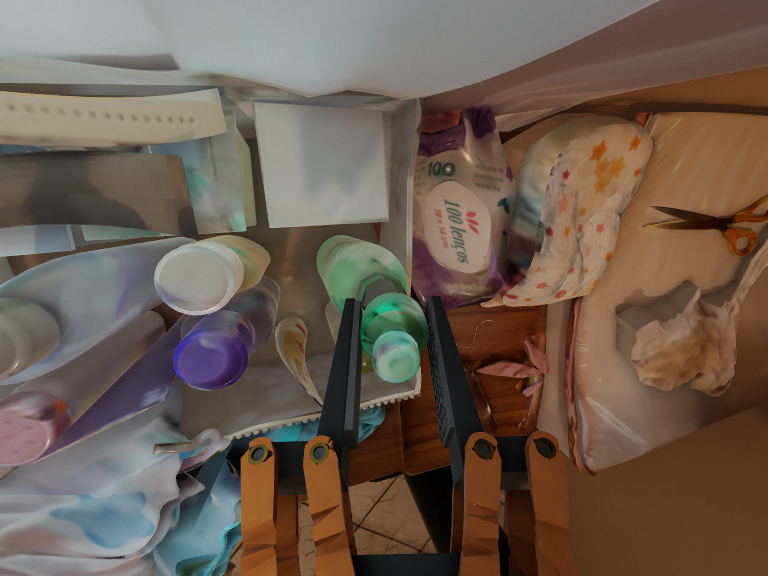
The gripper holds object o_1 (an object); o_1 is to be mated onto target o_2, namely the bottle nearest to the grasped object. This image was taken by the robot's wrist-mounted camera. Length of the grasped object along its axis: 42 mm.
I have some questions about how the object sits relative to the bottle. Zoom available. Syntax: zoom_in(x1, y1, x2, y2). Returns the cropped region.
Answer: zoom_in(330, 250, 460, 380)
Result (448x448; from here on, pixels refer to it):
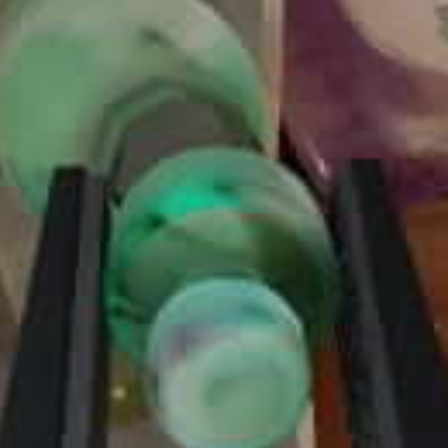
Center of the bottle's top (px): [189, 173]
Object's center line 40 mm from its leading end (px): [228, 385]
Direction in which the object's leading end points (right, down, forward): [0.00, -0.29, 0.96]
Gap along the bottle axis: 14 mm
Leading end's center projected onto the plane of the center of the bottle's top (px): [192, 222]
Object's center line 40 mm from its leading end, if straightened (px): [325, 360]

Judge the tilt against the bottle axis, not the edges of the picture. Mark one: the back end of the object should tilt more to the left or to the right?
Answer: right

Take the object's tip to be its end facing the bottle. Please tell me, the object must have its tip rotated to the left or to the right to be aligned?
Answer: To the left.

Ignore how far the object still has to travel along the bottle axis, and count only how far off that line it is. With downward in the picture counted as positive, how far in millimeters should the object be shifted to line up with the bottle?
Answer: -9 mm

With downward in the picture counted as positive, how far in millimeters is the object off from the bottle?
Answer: +9 mm

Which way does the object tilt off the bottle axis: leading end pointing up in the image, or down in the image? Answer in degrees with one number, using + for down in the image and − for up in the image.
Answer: -3

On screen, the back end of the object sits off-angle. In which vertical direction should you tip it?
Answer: Up
